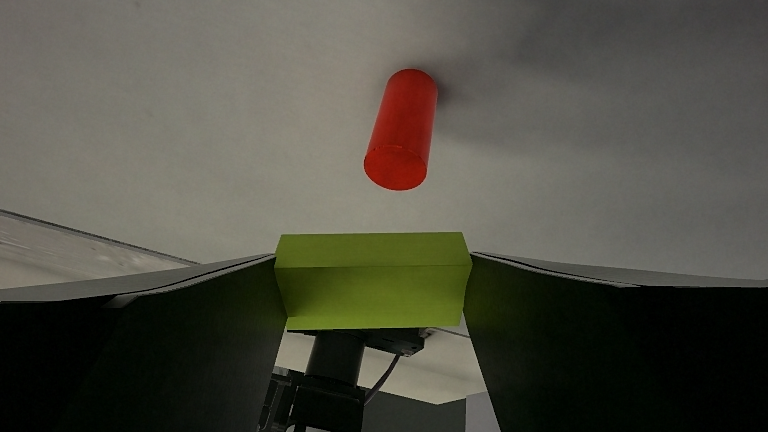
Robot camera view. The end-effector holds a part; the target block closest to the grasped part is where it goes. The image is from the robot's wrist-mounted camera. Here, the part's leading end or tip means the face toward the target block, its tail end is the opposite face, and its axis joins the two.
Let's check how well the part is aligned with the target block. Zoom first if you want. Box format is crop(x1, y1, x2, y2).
crop(220, 10, 520, 310)
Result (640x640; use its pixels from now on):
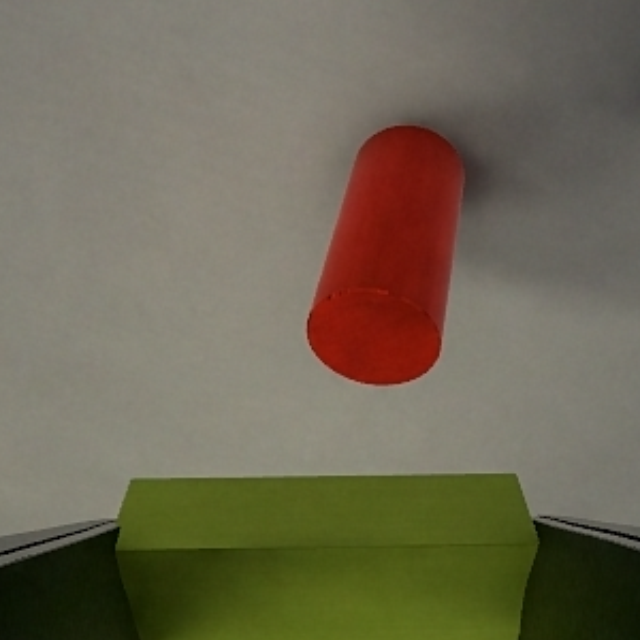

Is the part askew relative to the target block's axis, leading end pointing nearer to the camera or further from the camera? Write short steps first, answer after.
If it were straight, the part would be seen about 63° from end-on
It's seen about 45° from end-on
Its tail end leans 63 - 45 = 18° nearer to the camera, so its leading end points further from the camera
So: further

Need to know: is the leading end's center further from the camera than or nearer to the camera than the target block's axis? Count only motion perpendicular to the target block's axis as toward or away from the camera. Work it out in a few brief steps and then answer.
Leading end at [326, 544], target block at [372, 341]
Gap along the axis ≈ 43.3 mm
Pushed straight on, it lands at [373, 326]
Its miss has a component of 15.1 px nearer to the camera
Scale that way ≈ 3.96 px/mm
Offset = 15.1 / 3.96 = 3.8 mm
So: nearer

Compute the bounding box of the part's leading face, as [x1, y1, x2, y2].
[129, 471, 517, 608]

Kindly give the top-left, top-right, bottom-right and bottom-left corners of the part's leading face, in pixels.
[129, 477], [517, 471], [493, 602], [159, 608]

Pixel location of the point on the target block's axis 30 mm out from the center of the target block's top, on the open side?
[342, 480]

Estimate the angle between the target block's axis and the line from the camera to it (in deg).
47

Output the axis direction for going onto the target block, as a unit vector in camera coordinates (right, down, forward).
[0.17, -0.80, 0.58]

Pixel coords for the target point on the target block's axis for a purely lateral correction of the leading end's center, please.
[325, 557]
